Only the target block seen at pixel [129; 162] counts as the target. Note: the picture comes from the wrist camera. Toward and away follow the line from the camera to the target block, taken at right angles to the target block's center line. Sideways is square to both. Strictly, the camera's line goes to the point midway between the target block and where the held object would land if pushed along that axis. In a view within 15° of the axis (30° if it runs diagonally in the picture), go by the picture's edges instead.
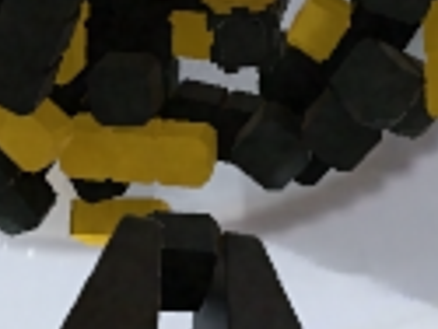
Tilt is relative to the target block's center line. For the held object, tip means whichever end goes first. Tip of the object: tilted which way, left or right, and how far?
15° to the left

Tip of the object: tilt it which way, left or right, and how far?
15° to the right

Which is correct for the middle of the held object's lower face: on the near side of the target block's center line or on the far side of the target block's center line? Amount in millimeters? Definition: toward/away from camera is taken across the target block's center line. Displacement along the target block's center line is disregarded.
5 mm to the near side

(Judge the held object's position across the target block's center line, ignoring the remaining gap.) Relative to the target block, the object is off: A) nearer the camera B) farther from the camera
A

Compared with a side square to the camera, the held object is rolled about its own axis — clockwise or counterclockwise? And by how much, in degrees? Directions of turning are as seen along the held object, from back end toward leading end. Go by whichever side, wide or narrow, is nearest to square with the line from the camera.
8° clockwise

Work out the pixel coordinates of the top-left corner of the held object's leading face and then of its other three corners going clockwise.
x=141, y=209, x=221, y=214, x=211, y=275, x=135, y=270

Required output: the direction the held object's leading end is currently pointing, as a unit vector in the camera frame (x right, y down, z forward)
[0.01, -0.41, 0.91]

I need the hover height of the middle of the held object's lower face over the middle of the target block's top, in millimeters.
19

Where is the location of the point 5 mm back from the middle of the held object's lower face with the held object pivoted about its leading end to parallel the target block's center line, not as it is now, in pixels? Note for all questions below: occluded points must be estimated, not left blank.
x=166, y=269

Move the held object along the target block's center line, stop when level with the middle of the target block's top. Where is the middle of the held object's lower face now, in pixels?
x=210, y=164
